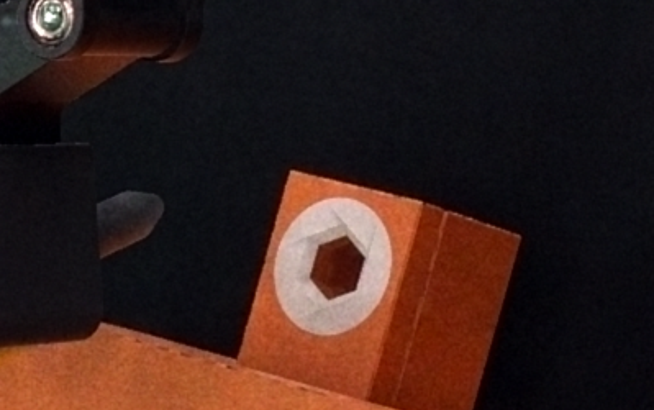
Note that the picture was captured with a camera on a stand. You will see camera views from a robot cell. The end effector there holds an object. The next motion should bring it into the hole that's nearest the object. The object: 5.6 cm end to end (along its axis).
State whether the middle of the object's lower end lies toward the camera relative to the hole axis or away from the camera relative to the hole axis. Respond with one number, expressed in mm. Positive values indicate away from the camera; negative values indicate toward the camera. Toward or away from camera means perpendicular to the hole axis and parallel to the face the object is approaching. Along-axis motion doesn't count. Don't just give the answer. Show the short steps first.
Leading end at [155, 204], hole at [332, 265]
Gap along the axis ≈ 30.6 mm
Pushed straight in, it lands at [321, 256]
Its miss has a component of 13.4 px away from the camera
Scale that way ≈ 7.62 px/mm
Offset = 13.4 / 7.62 = 1.8 mm
So: 1.8
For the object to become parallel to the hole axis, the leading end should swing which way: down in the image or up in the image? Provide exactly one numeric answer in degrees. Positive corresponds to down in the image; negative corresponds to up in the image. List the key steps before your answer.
Leading end at [155, 204]
10 mm back along its center line: [99, 231]
If it were straight, that would be at [96, 186]
The difference has a component of 41.8 px down in the image
At about 10.1 px/mm, that's 41.8 / 10.1 = 4.1 mm
Its rear end leans asin(4.1 / 10) = 24° that way, so its leading end points up in the image
So: 24
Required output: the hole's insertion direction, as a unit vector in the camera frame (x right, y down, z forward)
[0.62, 0.13, 0.77]
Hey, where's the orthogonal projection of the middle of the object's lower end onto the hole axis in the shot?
[167, 214]
